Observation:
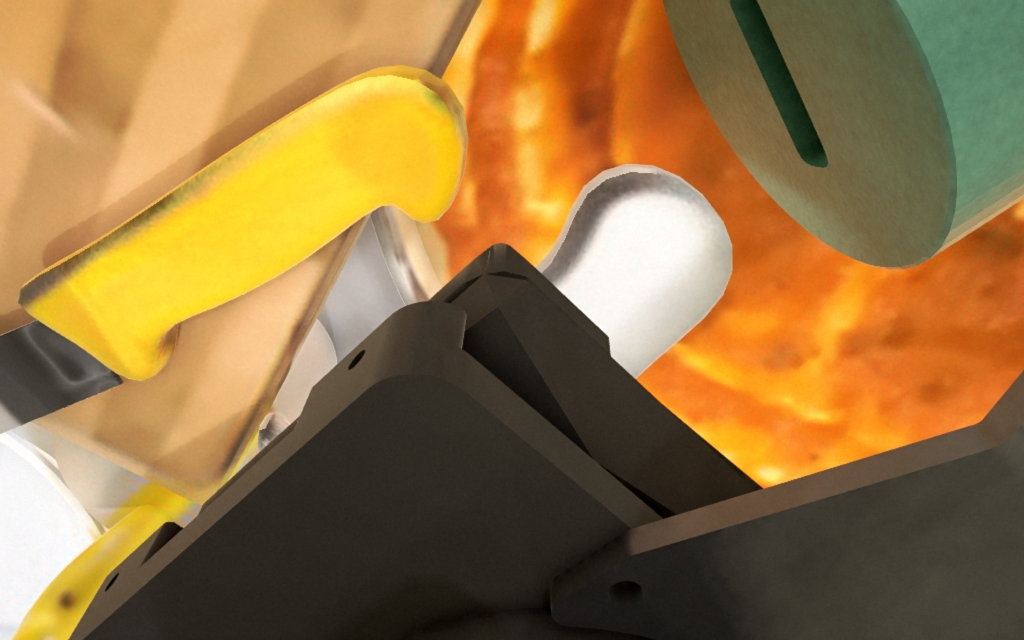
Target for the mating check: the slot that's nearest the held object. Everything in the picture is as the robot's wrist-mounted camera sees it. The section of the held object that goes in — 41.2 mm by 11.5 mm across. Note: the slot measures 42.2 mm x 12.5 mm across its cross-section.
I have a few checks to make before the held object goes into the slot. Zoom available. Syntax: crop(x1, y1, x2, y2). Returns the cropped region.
crop(530, 0, 1020, 490)
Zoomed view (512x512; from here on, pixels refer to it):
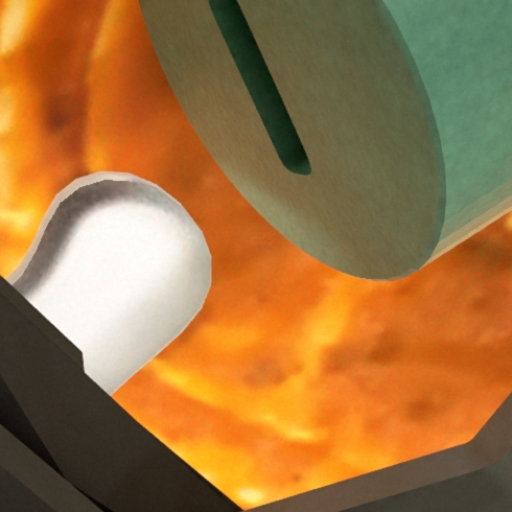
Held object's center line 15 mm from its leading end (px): (130, 258)
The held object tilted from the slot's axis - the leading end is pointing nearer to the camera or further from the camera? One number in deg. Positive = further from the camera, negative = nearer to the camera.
-15
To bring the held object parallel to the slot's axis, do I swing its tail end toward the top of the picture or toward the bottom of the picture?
Up
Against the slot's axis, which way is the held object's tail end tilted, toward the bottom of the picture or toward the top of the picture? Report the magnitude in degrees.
7° down
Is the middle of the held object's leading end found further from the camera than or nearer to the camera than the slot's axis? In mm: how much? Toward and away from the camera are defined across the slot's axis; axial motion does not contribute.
1.7 mm further
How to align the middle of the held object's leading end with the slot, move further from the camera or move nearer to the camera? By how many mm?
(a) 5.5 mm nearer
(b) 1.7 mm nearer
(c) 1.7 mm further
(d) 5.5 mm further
b
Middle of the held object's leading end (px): (187, 211)
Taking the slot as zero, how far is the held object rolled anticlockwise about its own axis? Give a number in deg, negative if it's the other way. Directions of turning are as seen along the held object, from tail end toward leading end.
1
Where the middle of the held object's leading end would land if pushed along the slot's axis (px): (292, 143)
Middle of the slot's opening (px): (260, 86)
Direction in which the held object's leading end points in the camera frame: [0.74, -0.62, -0.26]
